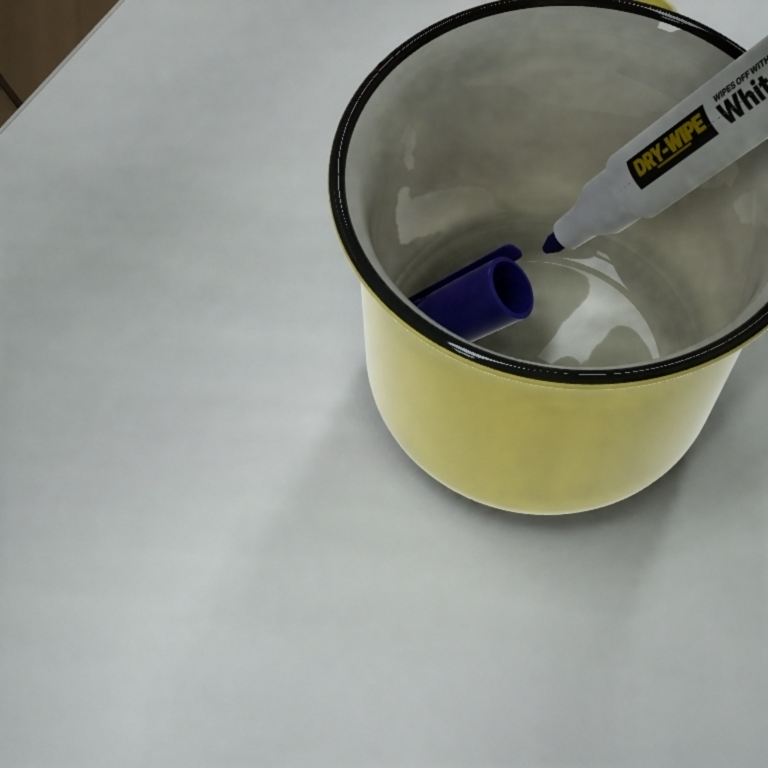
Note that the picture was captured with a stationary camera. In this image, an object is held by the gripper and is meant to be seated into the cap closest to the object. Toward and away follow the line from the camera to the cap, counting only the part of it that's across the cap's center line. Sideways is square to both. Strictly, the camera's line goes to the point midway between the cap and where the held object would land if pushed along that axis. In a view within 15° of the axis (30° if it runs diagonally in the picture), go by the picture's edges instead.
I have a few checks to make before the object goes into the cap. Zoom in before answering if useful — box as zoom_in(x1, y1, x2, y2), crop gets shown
zoom_in(440, 140, 670, 370)
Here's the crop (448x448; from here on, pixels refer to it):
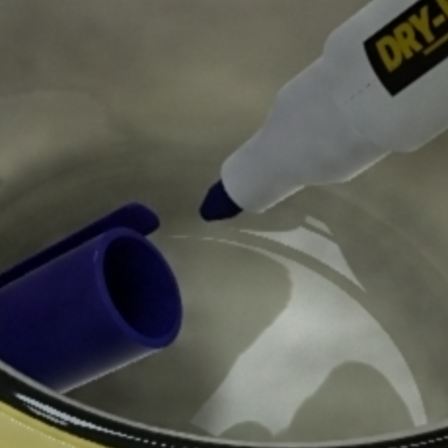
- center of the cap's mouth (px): (140, 286)
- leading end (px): (203, 215)
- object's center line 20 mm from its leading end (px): (321, 129)
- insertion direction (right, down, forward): [-0.66, 0.30, 0.68]
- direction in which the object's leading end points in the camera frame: [-0.52, 0.37, 0.77]
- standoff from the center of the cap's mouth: 13.1 mm
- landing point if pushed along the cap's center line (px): (119, 258)

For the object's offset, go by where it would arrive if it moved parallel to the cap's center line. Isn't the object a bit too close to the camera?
Yes

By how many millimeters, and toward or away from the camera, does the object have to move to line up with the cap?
1.4 mm away from the camera.

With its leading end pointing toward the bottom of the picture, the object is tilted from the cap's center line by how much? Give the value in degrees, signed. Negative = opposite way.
7.2

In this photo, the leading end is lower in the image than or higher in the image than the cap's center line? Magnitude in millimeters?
4.2 mm higher

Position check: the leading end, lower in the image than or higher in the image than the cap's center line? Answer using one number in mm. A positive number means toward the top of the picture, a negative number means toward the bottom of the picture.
4.2

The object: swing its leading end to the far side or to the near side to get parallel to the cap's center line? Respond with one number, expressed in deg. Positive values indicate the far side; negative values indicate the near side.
-7.3

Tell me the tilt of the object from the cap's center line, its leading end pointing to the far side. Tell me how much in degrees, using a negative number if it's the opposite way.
7.3
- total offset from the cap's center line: 4.4 mm
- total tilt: 10.2 degrees
